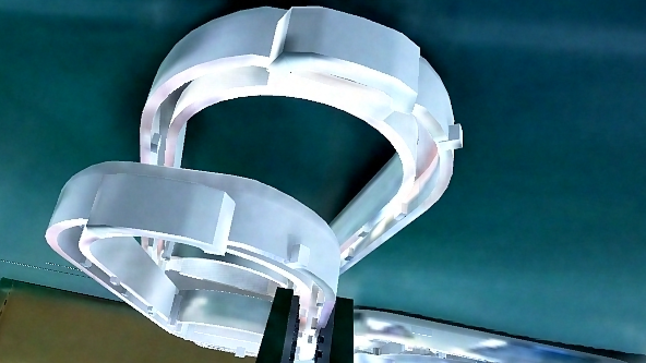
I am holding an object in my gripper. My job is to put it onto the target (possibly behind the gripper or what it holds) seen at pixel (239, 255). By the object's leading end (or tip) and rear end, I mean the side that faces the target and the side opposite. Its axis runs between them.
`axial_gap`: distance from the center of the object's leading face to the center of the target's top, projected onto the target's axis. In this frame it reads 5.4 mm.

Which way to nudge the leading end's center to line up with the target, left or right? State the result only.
right
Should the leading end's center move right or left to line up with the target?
right
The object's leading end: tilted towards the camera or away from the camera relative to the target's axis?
towards
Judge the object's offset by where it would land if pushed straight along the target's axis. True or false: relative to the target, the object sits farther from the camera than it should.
True
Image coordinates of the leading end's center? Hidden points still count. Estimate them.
(231, 281)
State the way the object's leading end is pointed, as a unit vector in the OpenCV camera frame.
[0.19, -0.92, 0.34]
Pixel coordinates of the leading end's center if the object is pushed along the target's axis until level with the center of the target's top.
(234, 266)
